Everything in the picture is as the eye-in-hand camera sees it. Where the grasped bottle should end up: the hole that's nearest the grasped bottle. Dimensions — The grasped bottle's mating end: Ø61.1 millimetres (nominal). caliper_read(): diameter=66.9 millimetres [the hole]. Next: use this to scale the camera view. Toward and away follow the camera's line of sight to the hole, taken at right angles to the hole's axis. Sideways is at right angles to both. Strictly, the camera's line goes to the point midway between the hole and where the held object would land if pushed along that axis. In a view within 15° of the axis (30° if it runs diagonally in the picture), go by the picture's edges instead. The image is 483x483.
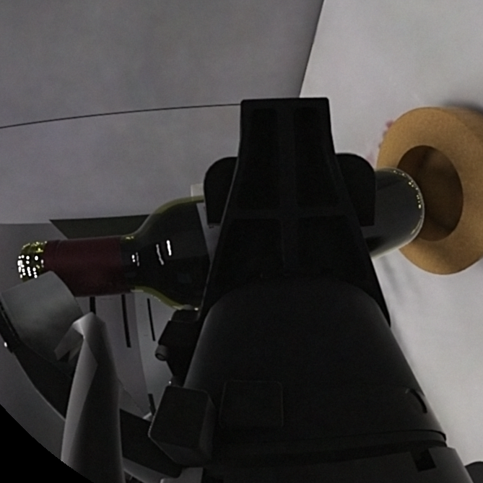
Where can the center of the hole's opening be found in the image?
(424, 194)
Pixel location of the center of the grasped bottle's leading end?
(395, 205)
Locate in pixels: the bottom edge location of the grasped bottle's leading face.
(404, 240)
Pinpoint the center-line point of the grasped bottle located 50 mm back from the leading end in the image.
(343, 221)
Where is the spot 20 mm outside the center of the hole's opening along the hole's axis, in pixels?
(403, 200)
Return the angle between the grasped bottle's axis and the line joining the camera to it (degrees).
44°
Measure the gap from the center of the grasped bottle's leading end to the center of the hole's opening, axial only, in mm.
5 mm
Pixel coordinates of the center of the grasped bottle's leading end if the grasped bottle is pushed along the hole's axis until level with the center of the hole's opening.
(400, 204)
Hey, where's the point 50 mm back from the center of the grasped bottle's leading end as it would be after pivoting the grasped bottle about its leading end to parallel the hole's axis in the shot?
(337, 220)
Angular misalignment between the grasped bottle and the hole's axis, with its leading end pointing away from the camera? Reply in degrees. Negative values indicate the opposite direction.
8
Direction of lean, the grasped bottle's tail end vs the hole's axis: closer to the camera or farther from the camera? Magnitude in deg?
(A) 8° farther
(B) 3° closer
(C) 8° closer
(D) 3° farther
C
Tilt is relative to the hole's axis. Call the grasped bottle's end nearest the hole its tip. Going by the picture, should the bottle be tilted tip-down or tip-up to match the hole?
tip-down
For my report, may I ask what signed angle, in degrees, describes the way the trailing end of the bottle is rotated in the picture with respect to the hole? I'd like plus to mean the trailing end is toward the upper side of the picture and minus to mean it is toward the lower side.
-2°
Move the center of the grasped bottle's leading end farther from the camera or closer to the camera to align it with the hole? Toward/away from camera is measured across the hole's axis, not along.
Closer
